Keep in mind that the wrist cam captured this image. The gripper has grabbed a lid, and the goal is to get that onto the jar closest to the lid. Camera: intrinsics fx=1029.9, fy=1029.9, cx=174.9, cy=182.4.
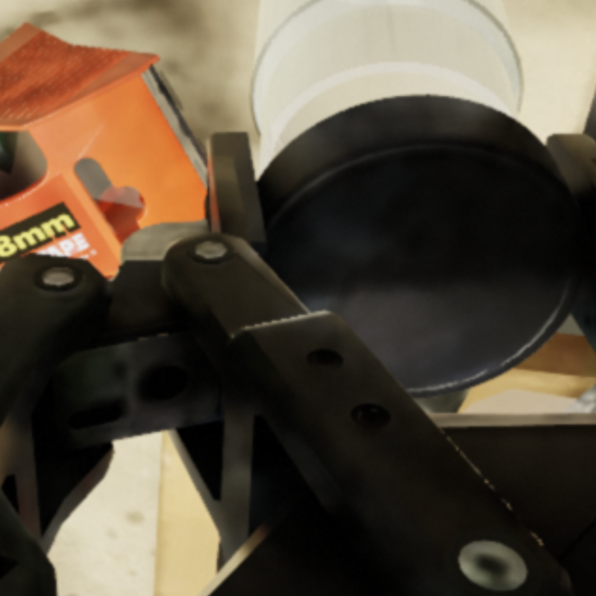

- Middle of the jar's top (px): (390, 175)
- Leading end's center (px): (401, 233)
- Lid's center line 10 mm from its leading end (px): (413, 274)
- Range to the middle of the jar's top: 16.3 cm
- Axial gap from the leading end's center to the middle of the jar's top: 3 mm
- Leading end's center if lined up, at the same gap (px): (391, 187)
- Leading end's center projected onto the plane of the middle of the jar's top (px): (400, 220)

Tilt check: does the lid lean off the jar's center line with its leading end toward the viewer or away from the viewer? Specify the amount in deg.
Away, 2 deg

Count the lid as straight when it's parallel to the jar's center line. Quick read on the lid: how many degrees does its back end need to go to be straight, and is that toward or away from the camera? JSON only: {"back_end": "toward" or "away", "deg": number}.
{"back_end": "away", "deg": 2}

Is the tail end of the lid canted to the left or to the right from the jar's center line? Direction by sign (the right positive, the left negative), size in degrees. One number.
6

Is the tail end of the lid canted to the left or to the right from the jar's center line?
Right

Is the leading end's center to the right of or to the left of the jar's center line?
Right

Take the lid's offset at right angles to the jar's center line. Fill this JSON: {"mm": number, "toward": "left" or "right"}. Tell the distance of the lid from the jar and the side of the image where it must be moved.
{"mm": 1, "toward": "left"}

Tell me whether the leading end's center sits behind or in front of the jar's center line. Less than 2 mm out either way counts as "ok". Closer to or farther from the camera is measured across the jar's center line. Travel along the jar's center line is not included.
Behind

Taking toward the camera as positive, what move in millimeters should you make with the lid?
9 mm
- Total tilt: 7 deg
